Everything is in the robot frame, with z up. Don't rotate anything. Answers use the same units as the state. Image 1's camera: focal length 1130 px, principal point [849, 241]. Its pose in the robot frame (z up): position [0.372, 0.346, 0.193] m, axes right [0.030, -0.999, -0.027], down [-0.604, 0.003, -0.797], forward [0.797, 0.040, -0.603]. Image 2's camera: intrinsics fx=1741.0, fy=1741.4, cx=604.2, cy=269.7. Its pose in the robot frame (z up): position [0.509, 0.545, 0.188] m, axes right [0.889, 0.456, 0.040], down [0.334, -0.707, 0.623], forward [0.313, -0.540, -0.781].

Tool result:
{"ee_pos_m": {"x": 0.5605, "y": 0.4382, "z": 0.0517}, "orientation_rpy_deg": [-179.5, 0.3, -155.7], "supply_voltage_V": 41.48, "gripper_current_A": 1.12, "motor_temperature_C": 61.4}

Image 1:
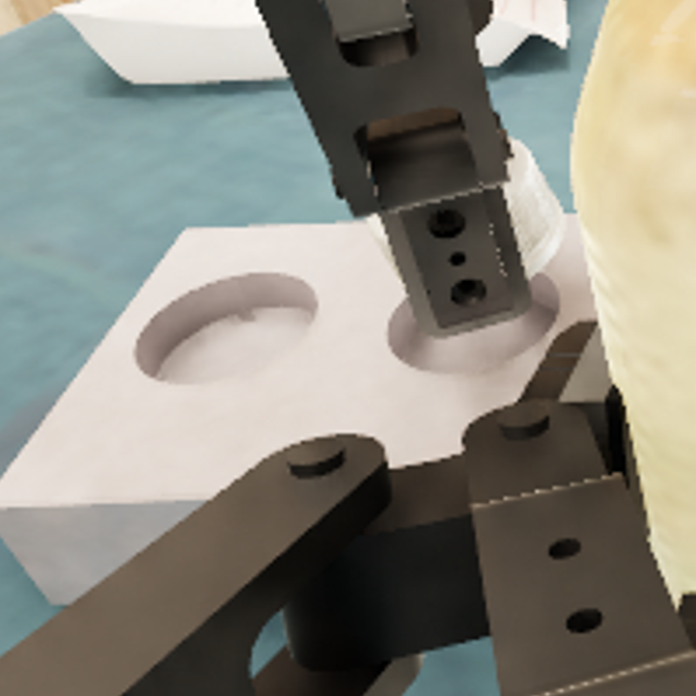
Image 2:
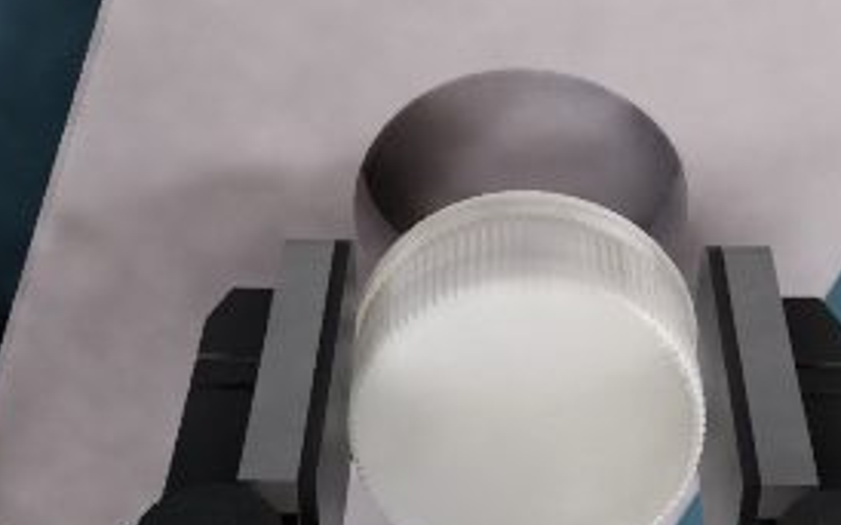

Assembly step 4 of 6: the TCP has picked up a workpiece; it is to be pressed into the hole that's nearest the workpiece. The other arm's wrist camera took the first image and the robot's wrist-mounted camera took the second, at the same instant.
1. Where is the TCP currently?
{"x": 0.5605, "y": 0.4382, "z": 0.0517}
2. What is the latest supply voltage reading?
41.48 V
